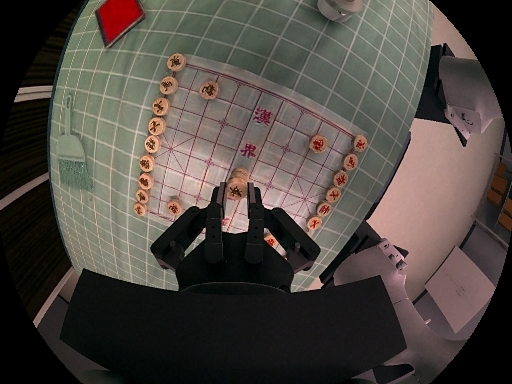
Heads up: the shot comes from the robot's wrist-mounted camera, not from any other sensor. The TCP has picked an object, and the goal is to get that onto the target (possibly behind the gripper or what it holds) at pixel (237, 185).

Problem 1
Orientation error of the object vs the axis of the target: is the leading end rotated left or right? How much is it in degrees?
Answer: Hard to tell from this view: probably between 27 degrees left and 1 degree right. A closer look or another angle would help.

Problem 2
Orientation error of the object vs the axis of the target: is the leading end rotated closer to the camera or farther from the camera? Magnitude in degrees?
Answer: Hard to tell from this view: probably between 38 degrees closer and 8 degrees closer. I'd look again from closer, or from another side.

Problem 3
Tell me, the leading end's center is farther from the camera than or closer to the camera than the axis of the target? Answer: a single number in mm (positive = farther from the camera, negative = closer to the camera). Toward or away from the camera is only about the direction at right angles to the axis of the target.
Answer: -1.6

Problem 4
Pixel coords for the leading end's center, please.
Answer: (236, 186)

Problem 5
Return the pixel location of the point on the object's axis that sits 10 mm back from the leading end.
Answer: (236, 191)

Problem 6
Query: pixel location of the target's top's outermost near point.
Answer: (239, 176)

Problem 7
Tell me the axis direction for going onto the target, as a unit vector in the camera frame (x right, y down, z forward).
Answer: [-0.02, -0.40, 0.92]

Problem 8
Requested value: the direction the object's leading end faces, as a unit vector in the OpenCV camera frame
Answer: [-0.06, -0.60, 0.80]

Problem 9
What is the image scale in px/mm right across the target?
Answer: 0.8

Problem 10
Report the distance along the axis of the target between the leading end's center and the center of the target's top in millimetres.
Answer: Hard to tell from this far: about 0 to 17 mm. A closer look would settle it.

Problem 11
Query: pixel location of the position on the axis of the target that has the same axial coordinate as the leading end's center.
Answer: (236, 187)

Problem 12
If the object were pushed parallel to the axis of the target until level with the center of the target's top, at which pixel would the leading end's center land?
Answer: (237, 184)
